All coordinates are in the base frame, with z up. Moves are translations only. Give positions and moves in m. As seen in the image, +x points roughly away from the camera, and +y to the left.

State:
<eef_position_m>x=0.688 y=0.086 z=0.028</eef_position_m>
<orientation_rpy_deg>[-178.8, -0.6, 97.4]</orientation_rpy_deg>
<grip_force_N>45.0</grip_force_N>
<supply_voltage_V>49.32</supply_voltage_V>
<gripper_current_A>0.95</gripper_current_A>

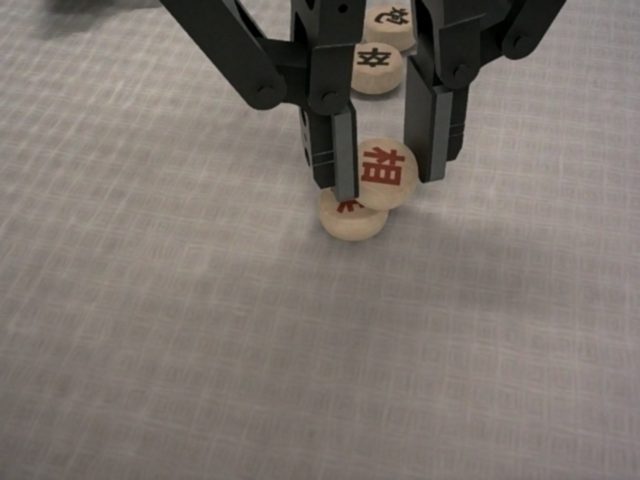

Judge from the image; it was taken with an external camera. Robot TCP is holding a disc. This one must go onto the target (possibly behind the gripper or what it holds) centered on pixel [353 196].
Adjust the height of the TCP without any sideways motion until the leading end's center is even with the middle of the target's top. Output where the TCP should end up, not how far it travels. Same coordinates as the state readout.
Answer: x=0.688 y=0.086 z=0.023
